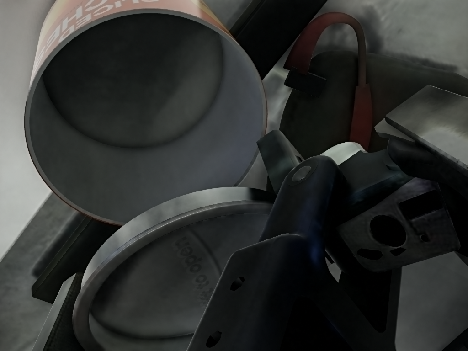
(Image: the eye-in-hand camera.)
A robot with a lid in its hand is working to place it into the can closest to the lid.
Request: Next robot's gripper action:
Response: Swing the lid's rear end 4° to the left and 13° nearer to the camera, pivoting on its leading end. Shift the lid 2 mm to the left and 31 mm nearer to the camera. Then push it straight in.
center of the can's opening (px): (152, 129)
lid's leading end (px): (198, 271)
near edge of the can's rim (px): (121, 14)
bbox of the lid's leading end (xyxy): [80, 187, 303, 337]
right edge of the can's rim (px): (263, 101)
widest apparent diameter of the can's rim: 235 px
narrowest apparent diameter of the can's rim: 209 px
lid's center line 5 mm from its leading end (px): (204, 286)
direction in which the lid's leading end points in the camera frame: [-0.34, -0.66, 0.67]
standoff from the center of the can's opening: 24 mm
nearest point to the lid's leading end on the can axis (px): (164, 175)
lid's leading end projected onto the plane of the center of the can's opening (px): (184, 218)
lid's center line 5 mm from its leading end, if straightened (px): (202, 284)
